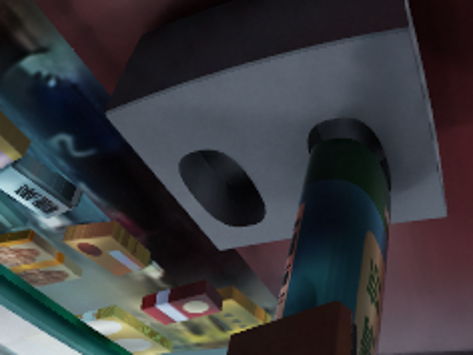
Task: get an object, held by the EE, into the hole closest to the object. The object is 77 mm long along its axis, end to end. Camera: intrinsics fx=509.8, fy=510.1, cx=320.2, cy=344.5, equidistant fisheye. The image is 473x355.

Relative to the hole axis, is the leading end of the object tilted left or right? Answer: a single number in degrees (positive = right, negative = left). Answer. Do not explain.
+5.8
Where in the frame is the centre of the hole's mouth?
(351, 166)
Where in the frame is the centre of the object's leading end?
(352, 186)
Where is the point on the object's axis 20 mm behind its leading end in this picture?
(344, 240)
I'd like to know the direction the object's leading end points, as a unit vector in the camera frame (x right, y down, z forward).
[0.14, -0.91, 0.40]
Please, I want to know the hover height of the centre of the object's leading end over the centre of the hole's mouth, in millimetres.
7.8
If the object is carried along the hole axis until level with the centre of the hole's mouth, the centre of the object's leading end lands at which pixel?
(352, 167)
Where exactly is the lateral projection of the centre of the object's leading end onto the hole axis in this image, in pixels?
(351, 185)
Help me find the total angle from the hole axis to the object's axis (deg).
5.8
